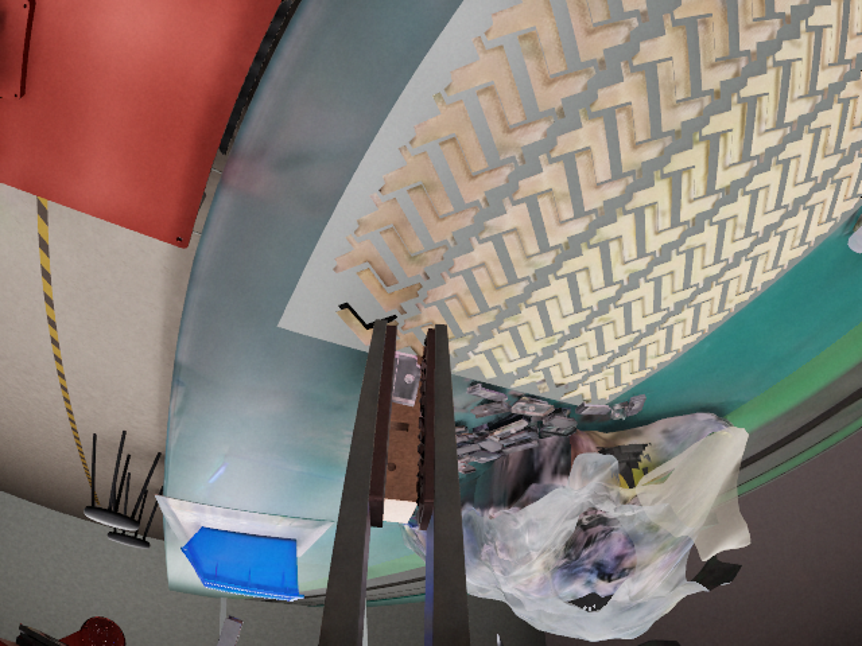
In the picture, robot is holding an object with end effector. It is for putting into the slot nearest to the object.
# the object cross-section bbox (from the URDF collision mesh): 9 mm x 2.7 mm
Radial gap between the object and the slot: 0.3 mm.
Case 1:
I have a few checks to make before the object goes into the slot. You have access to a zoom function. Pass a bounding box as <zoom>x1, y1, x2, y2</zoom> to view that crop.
<zoom>330, 340, 470, 480</zoom>
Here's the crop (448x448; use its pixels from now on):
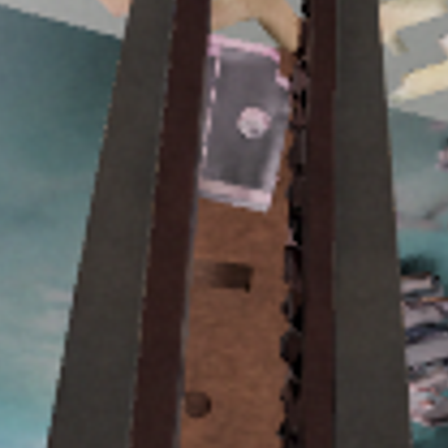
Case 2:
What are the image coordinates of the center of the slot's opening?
[209, 273]
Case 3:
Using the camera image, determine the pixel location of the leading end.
[229, 194]
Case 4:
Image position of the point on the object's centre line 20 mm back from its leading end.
[252, 61]
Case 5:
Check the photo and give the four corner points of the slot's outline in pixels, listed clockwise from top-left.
[169, 254], [253, 265], [250, 291], [166, 280]
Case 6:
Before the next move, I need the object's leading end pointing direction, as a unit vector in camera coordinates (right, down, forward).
[-0.16, 0.76, 0.63]
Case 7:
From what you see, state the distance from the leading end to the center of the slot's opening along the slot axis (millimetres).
15 mm
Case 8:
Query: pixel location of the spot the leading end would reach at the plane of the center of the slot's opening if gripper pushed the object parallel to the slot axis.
[214, 257]
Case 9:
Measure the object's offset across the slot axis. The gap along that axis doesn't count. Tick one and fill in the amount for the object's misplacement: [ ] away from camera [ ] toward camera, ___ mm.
Away from camera, 2 mm
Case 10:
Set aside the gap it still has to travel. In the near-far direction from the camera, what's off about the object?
It's too far from the camera.
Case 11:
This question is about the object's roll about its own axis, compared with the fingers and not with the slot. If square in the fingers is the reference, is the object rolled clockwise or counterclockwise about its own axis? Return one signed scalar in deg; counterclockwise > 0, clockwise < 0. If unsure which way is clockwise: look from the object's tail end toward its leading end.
-8
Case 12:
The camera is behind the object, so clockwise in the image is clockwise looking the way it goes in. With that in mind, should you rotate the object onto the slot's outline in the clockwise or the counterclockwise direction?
Rotate it in the counterclockwise direction.
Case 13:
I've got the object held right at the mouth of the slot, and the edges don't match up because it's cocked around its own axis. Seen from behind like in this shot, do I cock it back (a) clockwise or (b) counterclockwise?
b
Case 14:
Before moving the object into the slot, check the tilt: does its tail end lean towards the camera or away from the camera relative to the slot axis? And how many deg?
Away, 11°
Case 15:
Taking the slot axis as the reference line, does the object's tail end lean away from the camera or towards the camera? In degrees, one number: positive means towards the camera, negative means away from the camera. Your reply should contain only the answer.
-11
